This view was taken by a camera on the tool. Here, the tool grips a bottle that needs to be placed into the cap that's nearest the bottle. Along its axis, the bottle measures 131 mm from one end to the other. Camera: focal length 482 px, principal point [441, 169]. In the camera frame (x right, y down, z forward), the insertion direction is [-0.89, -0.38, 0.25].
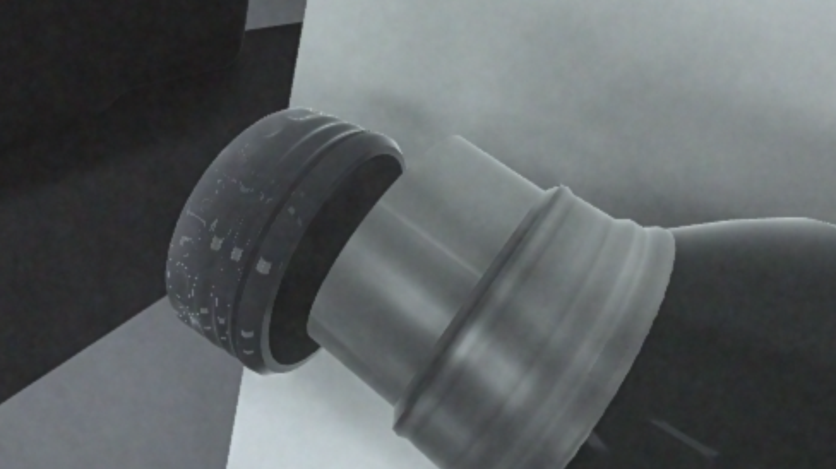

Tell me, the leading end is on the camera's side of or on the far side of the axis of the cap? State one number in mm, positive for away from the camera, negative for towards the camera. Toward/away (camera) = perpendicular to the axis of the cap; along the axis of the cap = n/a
-5
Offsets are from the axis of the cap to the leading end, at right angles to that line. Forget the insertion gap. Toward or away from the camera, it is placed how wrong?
Too much toward the camera
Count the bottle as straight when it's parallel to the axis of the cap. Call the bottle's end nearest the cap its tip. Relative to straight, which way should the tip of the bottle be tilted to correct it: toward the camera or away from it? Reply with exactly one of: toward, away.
away
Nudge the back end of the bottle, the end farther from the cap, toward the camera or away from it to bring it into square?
Toward the camera
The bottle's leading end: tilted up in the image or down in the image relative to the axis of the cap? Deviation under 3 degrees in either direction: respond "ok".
up
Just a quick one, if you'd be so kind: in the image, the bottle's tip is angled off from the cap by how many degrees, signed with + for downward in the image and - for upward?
-10°
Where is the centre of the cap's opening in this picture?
[347, 257]
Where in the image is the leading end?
[393, 236]
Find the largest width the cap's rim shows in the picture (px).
237 px
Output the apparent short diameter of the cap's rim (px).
81 px
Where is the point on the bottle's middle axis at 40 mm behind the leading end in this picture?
[649, 427]
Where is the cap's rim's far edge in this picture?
[377, 268]
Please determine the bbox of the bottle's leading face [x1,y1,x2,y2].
[307, 135, 463, 337]
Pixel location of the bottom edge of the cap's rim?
[290, 365]
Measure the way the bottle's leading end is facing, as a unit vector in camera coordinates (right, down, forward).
[-0.80, -0.55, 0.22]
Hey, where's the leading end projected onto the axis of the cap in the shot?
[385, 276]
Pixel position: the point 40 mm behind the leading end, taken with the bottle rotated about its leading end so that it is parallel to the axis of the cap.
[683, 376]
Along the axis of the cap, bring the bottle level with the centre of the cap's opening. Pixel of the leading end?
[353, 216]
